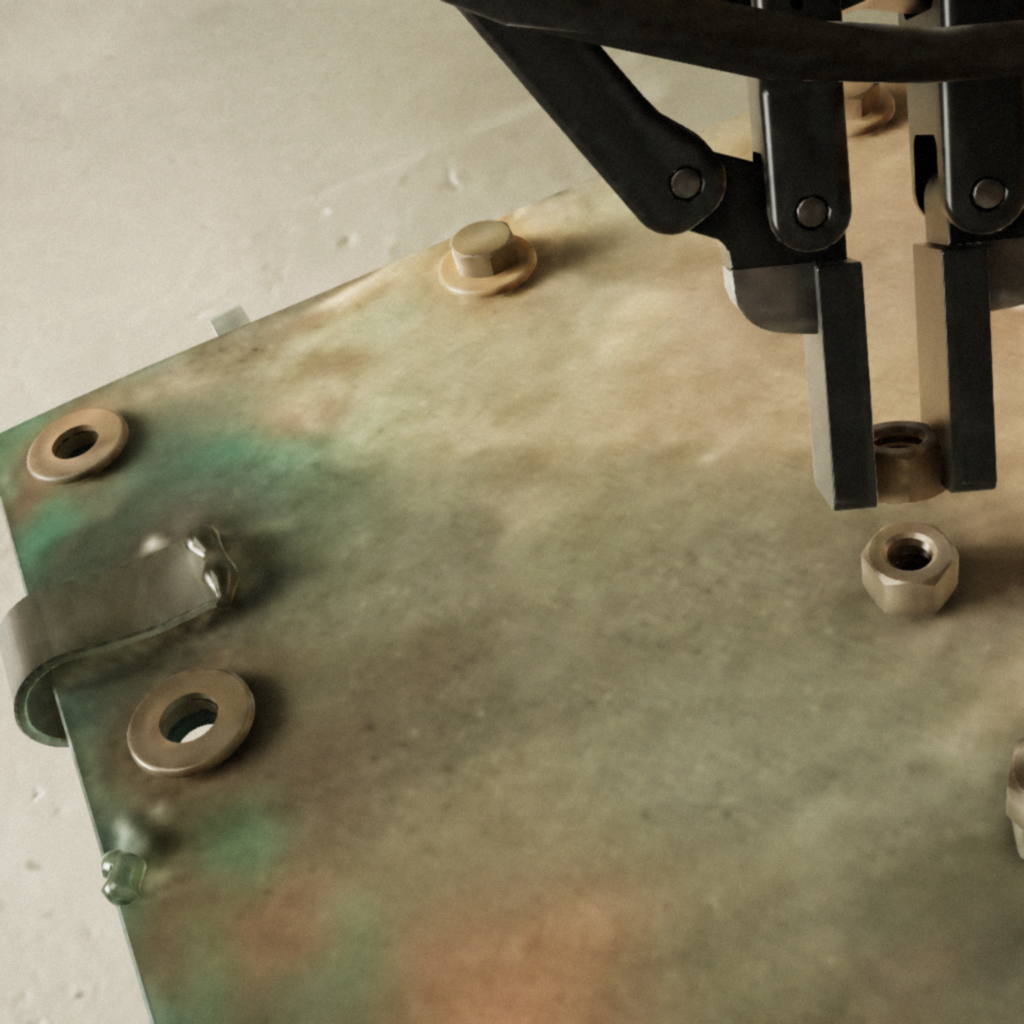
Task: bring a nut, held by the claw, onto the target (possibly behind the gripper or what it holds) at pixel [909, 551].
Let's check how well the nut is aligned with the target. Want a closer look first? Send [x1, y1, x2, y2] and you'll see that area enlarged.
[784, 420, 1024, 660]
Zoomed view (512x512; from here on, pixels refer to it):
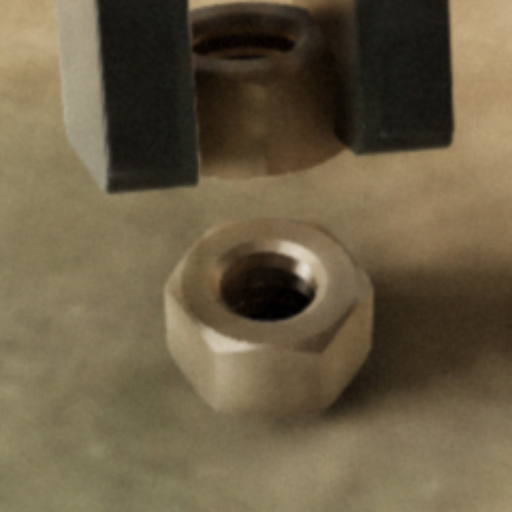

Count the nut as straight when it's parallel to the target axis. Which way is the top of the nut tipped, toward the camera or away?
away

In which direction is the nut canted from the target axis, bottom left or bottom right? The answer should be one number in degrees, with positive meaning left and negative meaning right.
-1

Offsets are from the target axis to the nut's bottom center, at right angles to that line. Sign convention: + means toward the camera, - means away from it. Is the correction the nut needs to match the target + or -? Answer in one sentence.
The correction is -.
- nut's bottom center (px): [245, 142]
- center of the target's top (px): [268, 280]
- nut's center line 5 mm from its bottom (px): [244, 81]
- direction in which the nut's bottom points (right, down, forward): [0.13, 0.90, 0.41]
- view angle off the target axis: 42°

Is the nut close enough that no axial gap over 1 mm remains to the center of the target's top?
no
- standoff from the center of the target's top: 17.9 mm
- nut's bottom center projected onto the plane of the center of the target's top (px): [248, 298]
